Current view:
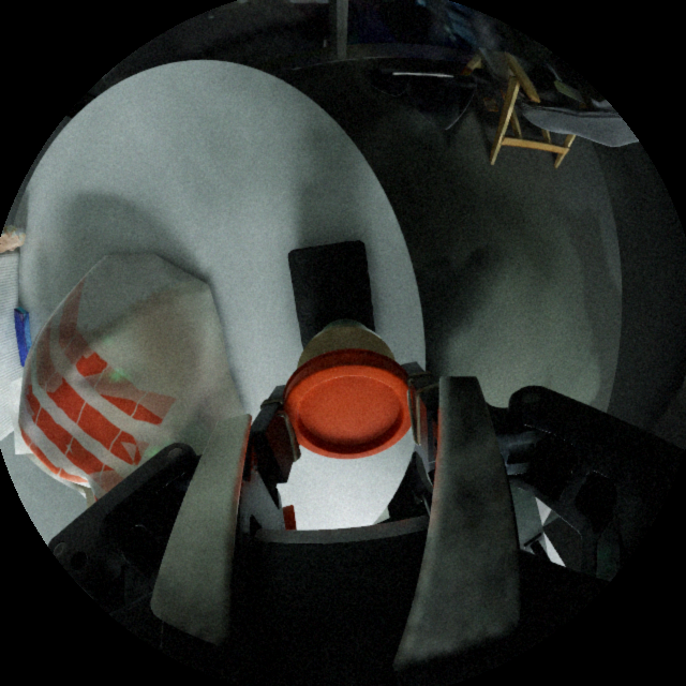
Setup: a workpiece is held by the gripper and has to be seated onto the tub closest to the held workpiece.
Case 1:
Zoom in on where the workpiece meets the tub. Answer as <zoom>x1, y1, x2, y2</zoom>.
<zoom>210, 250, 460, 500</zoom>
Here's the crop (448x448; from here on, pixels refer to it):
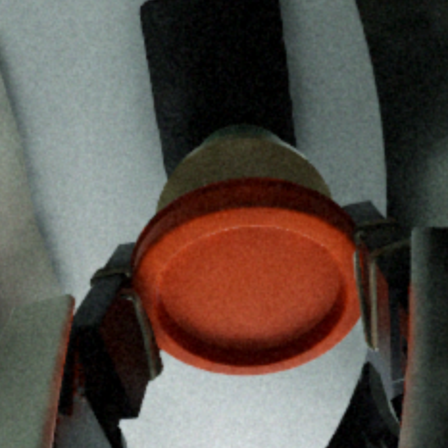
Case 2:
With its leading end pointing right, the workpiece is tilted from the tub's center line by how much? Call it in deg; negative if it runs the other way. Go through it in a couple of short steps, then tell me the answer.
Leading end at (249, 282)
10 mm back along its center line: (252, 315)
If it were straight, that would be at (251, 307)
The difference has a component of 0.1 px right
At about 5.09 px/mm, that's 0.1 / 5.09 = 0.0 mm
Its tail end leans asin(0.0 / 10) = 0° that way
Answer: 0
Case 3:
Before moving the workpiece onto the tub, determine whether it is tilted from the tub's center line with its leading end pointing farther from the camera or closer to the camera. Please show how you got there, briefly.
If it were straight, the workpiece would be seen about 30° from end-on
It's seen about 42° from end-on
Its tail end leans 42 - 30 = 12° farther from the camera, so its leading end points closer to the camera
Answer: closer
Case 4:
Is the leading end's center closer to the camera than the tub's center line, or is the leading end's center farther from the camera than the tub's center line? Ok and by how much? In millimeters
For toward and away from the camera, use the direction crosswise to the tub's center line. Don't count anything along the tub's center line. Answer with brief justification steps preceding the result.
Leading end at (249, 282), tub at (246, 229)
Gap along the axis ≈ 19.7 mm
Pushed straight on, it lands at (246, 244)
Its miss has a component of 15.1 px farther from the camera
Scale that way ≈ 3.57 px/mm
Offset = 15.1 / 3.57 = 4.2 mm
Answer: farther, 4.2 mm
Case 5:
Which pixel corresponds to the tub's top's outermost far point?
(252, 306)
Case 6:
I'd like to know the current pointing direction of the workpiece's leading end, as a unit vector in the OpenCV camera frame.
[-0.03, -0.45, 0.89]
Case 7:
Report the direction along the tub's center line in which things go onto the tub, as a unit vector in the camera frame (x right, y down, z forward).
[-0.02, -0.26, 0.97]
